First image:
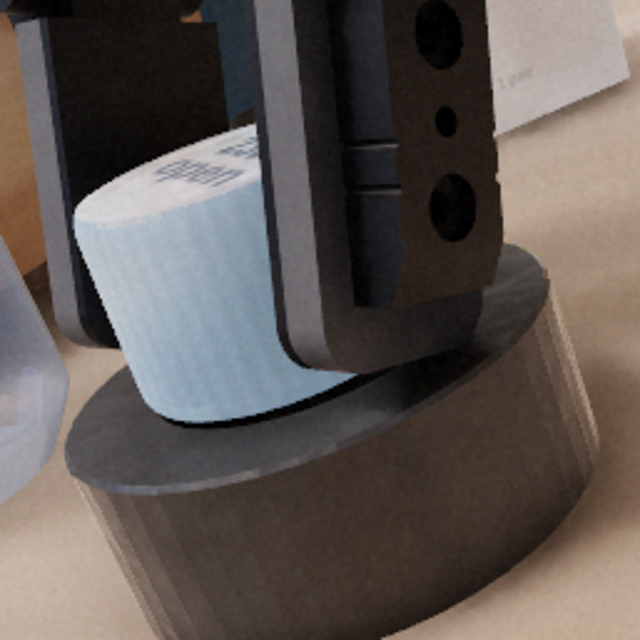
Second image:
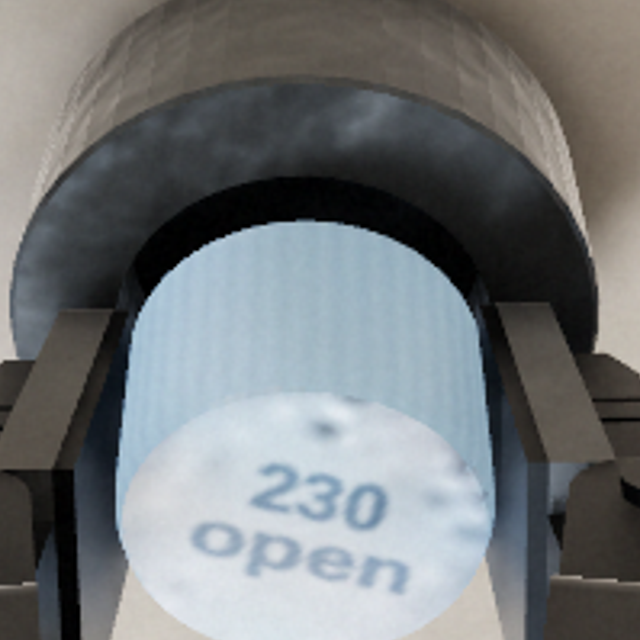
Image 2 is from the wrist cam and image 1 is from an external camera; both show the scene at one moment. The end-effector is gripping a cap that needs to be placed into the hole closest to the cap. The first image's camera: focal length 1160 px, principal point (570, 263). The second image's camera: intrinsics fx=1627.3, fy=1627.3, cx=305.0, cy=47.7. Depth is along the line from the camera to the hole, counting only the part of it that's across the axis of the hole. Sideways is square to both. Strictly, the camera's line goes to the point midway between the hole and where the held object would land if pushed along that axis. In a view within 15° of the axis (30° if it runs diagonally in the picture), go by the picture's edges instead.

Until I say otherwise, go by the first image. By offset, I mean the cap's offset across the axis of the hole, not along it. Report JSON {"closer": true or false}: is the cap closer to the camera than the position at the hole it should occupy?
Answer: {"closer": true}
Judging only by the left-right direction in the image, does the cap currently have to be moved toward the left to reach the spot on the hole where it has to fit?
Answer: No
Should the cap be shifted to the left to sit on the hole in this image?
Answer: No
